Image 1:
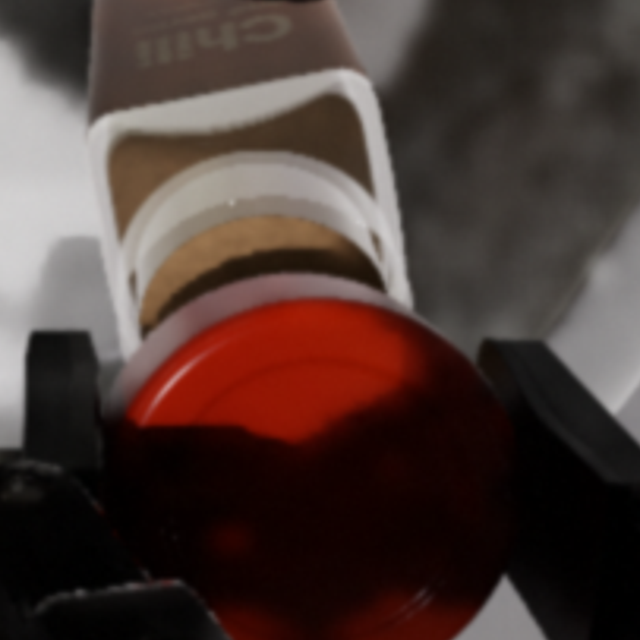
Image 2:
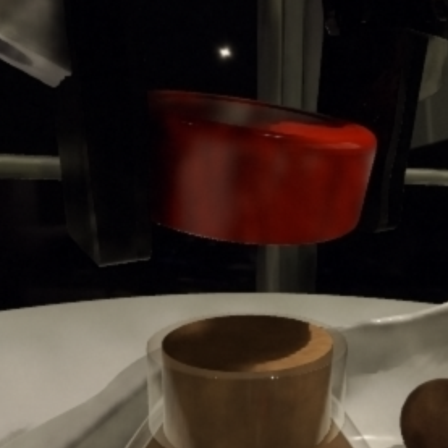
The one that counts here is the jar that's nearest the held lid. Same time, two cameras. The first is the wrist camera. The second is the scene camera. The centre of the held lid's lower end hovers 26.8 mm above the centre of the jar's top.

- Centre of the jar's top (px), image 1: [264, 326]
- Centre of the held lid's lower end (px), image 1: [288, 459]
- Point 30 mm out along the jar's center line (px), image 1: [287, 462]
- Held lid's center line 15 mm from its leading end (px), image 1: [315, 503]
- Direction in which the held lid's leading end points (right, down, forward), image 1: [0.04, -0.15, 0.99]
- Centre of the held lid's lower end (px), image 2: [241, 196]
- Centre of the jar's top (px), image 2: [248, 336]
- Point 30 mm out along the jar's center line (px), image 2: [250, 178]
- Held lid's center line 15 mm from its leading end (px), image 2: [252, 112]
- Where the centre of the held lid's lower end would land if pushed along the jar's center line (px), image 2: [240, 334]
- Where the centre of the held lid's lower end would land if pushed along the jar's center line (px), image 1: [267, 339]
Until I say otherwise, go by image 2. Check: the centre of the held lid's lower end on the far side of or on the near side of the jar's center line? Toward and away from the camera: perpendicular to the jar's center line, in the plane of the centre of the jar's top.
Far side
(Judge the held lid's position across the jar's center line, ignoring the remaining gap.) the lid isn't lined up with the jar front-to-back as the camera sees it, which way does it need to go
forward, toward the camera
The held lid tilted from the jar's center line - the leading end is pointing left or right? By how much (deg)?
Left, 6.7 deg
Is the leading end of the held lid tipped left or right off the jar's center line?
Left
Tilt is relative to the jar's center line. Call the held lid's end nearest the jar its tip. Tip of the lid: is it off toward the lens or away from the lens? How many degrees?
Away from the lens, 17.5°
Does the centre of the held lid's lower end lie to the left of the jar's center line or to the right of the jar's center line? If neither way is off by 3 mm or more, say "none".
none
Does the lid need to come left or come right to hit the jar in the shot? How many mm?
Right, 1.5 mm
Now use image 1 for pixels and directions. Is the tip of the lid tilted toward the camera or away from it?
away
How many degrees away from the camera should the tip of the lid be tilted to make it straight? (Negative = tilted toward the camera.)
-17.2°
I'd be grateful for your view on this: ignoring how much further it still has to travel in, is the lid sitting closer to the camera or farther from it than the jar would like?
farther
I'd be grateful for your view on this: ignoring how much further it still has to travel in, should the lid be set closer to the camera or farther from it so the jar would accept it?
closer
